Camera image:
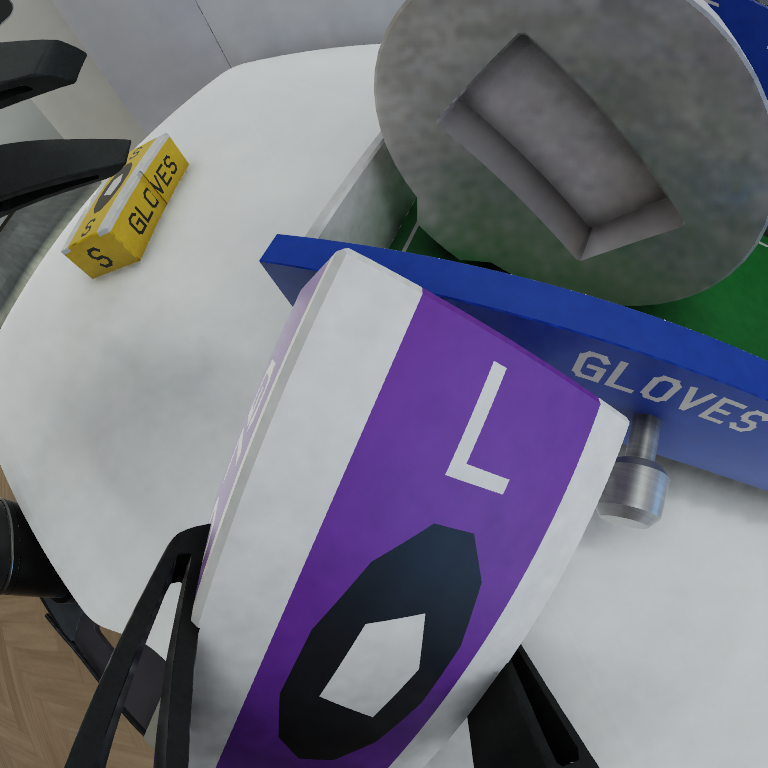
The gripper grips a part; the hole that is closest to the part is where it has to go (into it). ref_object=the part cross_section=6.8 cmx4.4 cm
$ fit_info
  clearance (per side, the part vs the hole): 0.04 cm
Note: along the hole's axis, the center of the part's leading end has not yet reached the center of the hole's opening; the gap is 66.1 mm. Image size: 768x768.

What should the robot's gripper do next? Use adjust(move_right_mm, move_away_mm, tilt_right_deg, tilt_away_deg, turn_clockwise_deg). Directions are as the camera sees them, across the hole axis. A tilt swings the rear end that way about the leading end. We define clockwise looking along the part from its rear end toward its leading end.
adjust(0.4, -4.0, -6, -13, -1)

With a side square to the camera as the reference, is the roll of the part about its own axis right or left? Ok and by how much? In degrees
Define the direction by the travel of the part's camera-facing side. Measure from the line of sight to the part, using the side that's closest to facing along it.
right, 28 degrees
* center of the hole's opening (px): (560, 163)
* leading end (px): (464, 346)
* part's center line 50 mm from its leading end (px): (369, 558)
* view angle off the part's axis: 79 degrees
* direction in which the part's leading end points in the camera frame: [0.40, -0.92, 0.03]
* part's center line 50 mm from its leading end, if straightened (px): (338, 560)
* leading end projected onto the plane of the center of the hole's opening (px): (555, 171)
